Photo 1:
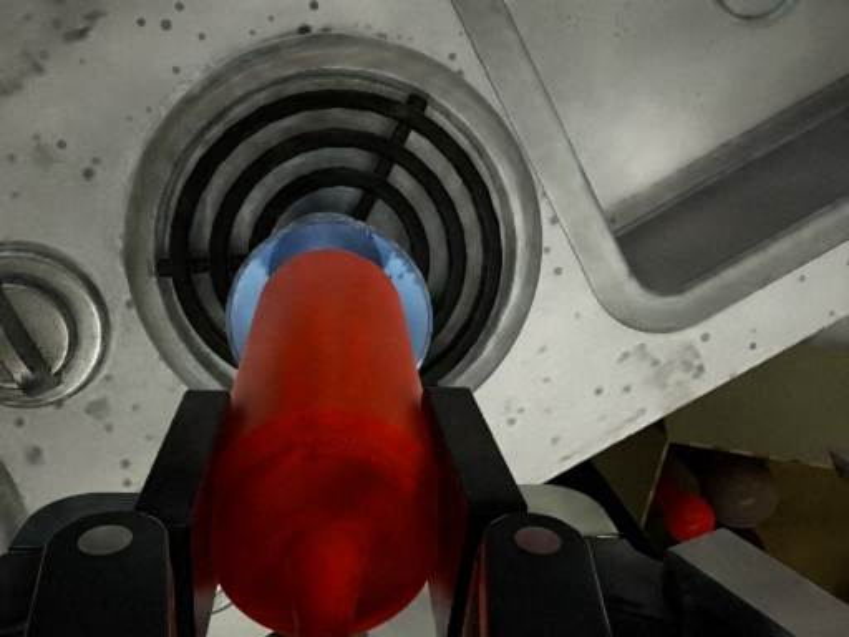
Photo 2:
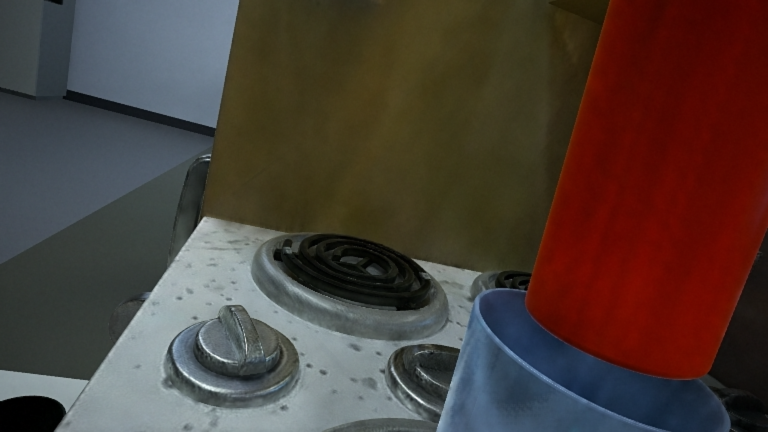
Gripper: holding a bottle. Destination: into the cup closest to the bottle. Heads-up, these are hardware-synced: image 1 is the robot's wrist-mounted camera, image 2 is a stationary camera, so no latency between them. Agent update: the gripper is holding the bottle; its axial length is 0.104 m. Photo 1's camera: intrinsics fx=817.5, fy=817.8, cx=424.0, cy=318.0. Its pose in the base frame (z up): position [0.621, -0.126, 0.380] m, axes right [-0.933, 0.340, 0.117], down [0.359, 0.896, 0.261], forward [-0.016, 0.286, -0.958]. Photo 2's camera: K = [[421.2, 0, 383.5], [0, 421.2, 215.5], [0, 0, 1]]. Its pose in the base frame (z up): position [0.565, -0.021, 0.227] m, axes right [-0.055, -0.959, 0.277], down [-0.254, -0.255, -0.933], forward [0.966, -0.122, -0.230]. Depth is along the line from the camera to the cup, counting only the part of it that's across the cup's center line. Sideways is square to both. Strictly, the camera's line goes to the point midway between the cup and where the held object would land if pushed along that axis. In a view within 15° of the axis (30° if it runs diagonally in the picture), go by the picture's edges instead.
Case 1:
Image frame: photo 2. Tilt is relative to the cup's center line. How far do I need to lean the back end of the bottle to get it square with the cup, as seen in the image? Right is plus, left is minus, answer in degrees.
5°

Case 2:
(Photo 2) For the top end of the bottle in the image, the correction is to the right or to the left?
right
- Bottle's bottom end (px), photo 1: (330, 317)
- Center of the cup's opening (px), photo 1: (331, 321)
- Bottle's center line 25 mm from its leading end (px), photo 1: (329, 360)
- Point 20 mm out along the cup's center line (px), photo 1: (331, 346)
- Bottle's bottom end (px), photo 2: (607, 333)
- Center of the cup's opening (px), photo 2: (588, 347)
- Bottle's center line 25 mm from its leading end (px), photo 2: (647, 213)
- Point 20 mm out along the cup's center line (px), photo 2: (629, 257)
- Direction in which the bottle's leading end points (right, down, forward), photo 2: [-0.20, 0.96, 0.20]
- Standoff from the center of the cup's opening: 4 mm
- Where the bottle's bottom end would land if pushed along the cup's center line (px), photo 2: (599, 351)
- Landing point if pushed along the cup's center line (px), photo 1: (330, 313)

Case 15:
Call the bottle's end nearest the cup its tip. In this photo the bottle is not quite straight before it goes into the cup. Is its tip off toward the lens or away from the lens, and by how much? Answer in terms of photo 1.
Toward the lens, 5°

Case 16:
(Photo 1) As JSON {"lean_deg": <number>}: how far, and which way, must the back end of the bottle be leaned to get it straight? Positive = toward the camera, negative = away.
{"lean_deg": 5}
